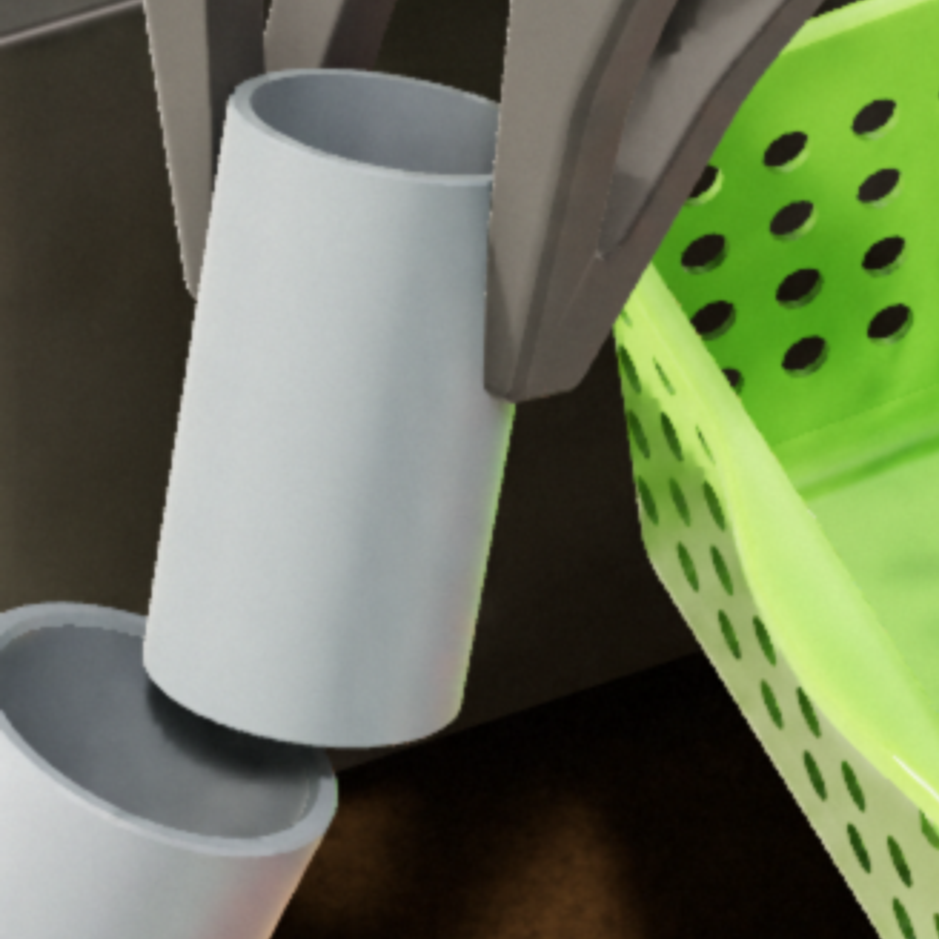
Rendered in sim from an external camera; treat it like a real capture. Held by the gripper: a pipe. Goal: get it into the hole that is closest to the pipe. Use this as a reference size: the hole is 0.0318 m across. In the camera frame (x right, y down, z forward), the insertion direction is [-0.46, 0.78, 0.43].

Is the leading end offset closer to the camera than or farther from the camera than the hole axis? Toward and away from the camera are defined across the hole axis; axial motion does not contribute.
farther
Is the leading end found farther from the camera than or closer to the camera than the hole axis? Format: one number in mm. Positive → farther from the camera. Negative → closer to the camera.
+7.7
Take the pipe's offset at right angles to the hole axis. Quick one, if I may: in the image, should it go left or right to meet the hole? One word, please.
left
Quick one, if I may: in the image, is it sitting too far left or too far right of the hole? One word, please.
right
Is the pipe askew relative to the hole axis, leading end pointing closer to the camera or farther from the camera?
closer
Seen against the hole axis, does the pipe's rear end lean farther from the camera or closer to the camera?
farther
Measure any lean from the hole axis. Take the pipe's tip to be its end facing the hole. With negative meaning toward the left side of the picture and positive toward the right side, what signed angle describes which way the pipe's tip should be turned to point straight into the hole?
-16°
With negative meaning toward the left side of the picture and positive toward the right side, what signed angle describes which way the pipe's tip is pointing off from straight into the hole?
+16°
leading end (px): [302, 679]
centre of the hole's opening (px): [155, 723]
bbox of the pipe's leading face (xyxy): [143, 613, 460, 748]
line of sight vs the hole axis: 60 deg
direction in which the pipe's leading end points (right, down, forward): [-0.20, 0.91, 0.38]
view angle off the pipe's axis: 67 deg
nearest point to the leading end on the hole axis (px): [185, 664]
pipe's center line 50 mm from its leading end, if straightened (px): [523, 254]
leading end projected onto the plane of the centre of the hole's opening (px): [272, 737]
